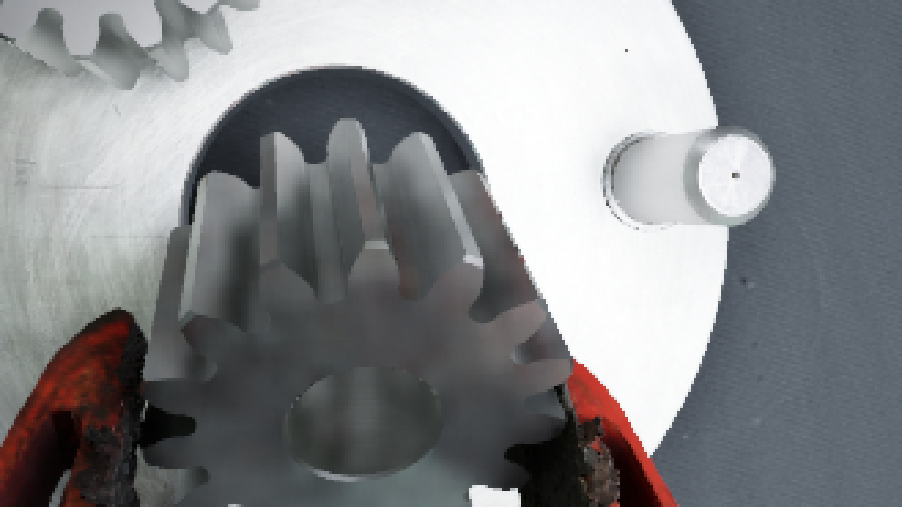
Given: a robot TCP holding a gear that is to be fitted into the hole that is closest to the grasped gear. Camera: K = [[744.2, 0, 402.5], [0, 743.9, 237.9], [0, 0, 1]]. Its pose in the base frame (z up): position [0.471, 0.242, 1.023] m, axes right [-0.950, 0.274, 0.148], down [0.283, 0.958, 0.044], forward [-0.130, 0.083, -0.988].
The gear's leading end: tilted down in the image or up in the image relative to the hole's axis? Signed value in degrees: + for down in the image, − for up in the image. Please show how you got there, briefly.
Leading end at (342, 274)
20 mm back along its center line: (359, 388)
If it were straight, that would be at (356, 292)
The difference has a component of 100.8 px down in the image
At about 9.9 px/mm, that's 100.8 / 9.9 = 10.2 mm
Its back end leans asin(10.2 / 20) = 31° that way, so its leading end points up in the image
Final answer: -31
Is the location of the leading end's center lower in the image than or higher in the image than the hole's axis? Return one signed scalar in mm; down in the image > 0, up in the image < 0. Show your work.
Leading end at (342, 274), hole at (341, 223)
Gap along the axis ≈ 29.4 mm
Pushed straight in, it lands at (330, 257)
Its miss has a component of 34.7 px down in the image
Scale that way ≈ 6.1 px/mm
Offset = 34.7 / 6.1 = 5.7 mm
Final answer: 5.7
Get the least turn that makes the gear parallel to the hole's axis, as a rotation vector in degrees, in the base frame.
[30, -7, 0]
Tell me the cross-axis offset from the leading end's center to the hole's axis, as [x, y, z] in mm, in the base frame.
[-3.3, -5.0, 0.0]
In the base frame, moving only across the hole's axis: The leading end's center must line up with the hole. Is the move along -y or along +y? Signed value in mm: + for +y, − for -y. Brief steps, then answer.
Move right ≈ 1.8 mm, along [-0.96, 0.28, 0.00]
Move down in the image ≈ -5.7 mm, along [0.28, 0.96, 0.00]
y: 1.8 × 0.28 + -5.7 × 0.96 = -5.0 mm
Final answer: -5.0
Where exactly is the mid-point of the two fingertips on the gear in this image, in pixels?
(337, 367)
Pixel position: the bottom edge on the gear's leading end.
(335, 397)
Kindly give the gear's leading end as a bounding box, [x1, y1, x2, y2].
[167, 116, 507, 395]
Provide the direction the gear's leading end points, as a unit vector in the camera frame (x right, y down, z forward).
[-0.15, -0.55, 0.82]
